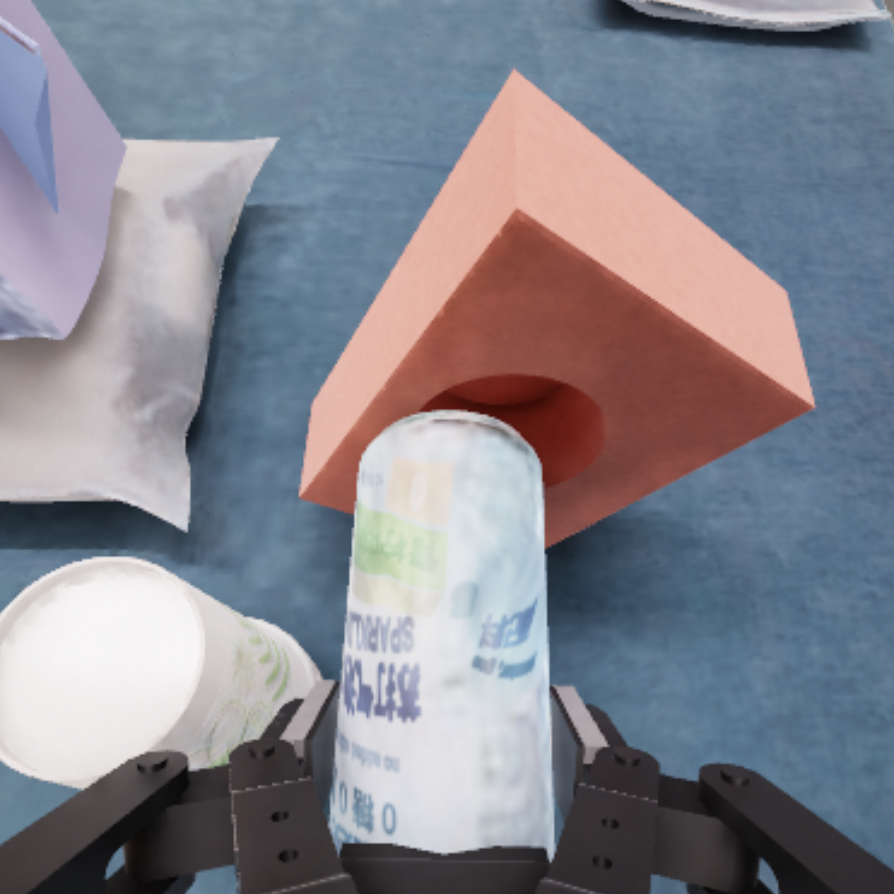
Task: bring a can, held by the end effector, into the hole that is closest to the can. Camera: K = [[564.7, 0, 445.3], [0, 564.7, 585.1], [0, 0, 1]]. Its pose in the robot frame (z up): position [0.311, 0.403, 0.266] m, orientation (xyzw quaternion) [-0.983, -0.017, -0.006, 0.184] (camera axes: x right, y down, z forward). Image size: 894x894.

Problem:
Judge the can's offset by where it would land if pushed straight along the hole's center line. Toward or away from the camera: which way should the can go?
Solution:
Toward the camera

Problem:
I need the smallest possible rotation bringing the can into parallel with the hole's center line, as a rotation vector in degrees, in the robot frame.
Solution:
[-2, 0, 0]

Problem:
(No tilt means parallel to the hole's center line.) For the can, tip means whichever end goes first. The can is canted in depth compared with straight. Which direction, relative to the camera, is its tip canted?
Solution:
Toward the camera

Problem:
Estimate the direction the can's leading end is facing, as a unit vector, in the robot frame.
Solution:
[-0.01, 1.00, 0.04]

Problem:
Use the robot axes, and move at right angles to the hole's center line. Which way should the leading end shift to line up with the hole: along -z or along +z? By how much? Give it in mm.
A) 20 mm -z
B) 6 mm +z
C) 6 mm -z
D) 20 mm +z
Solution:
B

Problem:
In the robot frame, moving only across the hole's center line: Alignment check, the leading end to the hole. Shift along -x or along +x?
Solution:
+x

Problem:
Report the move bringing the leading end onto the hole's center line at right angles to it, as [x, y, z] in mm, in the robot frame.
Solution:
[16.3, 0.0, 6.2]
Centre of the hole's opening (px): [506, 443]
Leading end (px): [450, 457]
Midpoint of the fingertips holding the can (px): [443, 721]
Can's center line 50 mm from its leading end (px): [446, 614]
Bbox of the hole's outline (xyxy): [408, 374, 607, 493]
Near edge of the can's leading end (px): [447, 407]
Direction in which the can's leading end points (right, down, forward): [0.03, -0.95, 0.32]
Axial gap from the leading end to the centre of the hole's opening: 1 mm
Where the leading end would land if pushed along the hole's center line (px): [451, 453]
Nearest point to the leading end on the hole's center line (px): [506, 447]
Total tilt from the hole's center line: 2°
